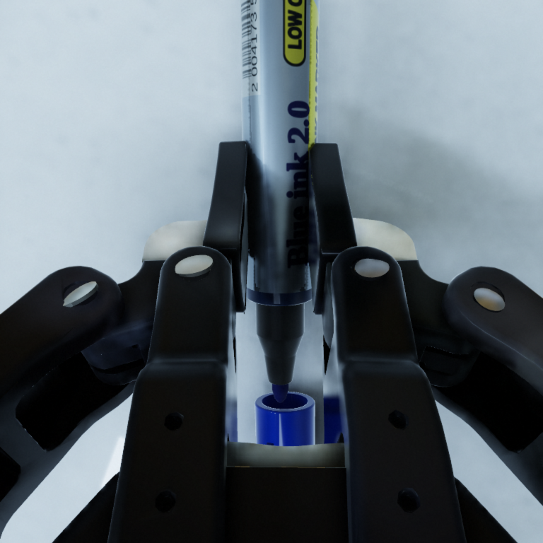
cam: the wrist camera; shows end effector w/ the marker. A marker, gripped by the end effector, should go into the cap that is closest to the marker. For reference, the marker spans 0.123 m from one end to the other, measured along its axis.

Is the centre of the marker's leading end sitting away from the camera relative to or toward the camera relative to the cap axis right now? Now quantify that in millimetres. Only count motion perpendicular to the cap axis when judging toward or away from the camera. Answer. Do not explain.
7.7 mm toward
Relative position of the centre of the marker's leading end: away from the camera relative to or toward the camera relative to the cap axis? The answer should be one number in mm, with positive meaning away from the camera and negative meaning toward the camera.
-7.7
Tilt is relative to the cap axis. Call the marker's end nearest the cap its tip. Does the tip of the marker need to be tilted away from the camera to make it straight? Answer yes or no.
no
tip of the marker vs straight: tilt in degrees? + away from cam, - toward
+10°
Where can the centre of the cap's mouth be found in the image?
(284, 400)
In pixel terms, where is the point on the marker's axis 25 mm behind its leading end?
(280, 317)
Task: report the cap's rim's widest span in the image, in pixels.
46
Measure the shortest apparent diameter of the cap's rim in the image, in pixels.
16
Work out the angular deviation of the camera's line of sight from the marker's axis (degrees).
61
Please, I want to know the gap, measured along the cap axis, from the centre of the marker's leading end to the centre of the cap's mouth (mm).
2.3
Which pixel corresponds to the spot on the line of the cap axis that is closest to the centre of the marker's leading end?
(284, 393)
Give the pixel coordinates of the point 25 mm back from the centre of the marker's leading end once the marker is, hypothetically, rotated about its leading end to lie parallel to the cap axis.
(279, 313)
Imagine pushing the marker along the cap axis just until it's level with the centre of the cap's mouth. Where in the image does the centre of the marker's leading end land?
(280, 410)
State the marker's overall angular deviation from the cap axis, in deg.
10
